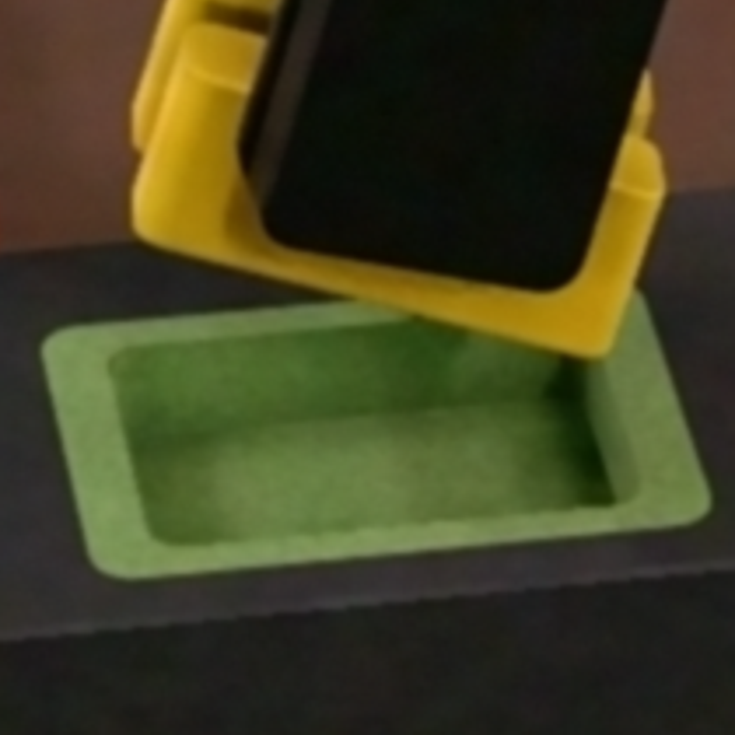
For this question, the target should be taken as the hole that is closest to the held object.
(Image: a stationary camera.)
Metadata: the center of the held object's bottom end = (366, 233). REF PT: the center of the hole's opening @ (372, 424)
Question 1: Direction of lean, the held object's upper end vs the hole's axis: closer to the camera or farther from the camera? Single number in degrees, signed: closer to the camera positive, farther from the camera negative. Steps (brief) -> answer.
If it were straight, the held object would be seen about 56° from end-on
It's seen about 67° from end-on
Its upper end leans 67 - 56 = 11° farther from the camera, so its lower end points closer to the camera
=> -11
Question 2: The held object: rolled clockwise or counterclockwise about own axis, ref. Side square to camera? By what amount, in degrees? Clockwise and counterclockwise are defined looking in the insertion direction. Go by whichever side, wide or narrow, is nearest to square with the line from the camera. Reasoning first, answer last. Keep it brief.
Across its lower end, its midline runs from (130, 171) to (600, 294)
Square to the camera, that would run from (133, 155) to (599, 310)
So it's rolled about 9° counterclockwise
=> counterclockwise, 9°
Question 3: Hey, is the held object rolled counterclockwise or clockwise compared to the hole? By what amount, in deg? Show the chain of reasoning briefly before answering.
Across its lower end, its midline runs from (130, 171) to (600, 294)
Matched to the hole, that would run from (133, 188) to (595, 277)
So it's rolled about 9° clockwise
=> clockwise, 9°
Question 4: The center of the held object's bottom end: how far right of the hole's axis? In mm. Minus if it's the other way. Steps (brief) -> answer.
Lower end at (366, 233), hole at (372, 424)
Gap along the axis ≈ 15.2 mm
Pushed straight in, it lands at (365, 423)
Its miss has a component of 7.6 px left
Scale that way ≈ 15.12 px/mm
Offset = 7.6 / 15.12 = 0.5 mm
=> -0.5
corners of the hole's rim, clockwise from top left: (102, 348), (584, 304), (649, 502), (152, 550)
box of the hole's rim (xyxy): [102, 304, 649, 550]
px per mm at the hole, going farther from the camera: 8.8
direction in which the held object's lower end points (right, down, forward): [-0.30, 0.88, 0.36]
